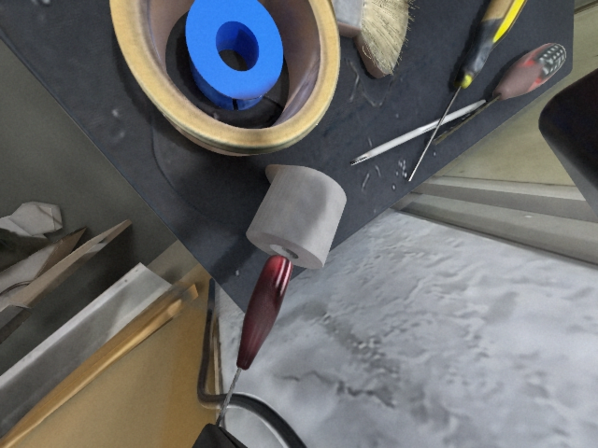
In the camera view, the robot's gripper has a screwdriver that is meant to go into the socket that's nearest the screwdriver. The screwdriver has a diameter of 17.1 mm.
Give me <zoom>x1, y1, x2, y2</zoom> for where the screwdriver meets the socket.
<zoom>190, 210, 360, 380</zoom>
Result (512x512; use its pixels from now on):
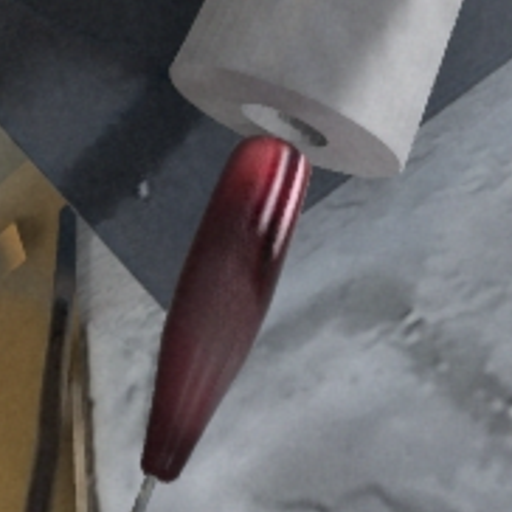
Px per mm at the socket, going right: 5.0
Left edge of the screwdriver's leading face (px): [242, 138]
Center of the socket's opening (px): [284, 126]

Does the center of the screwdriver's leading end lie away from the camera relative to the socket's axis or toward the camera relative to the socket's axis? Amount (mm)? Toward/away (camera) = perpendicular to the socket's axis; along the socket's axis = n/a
Hard to tell from this view: somewhere between 2.0 mm toward and 8.0 mm away. I'd look again from closer, or from another side.
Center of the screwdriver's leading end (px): [275, 151]
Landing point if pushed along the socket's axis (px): [284, 130]
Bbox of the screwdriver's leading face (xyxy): [242, 129, 309, 171]

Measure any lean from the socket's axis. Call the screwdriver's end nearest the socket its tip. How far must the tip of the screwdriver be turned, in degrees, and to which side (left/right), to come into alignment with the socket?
2 degrees, right
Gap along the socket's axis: 4.7 mm

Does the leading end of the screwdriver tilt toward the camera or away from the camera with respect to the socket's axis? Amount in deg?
Away, 20 degrees

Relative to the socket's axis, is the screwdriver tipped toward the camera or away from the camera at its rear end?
Toward
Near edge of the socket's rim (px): [288, 114]
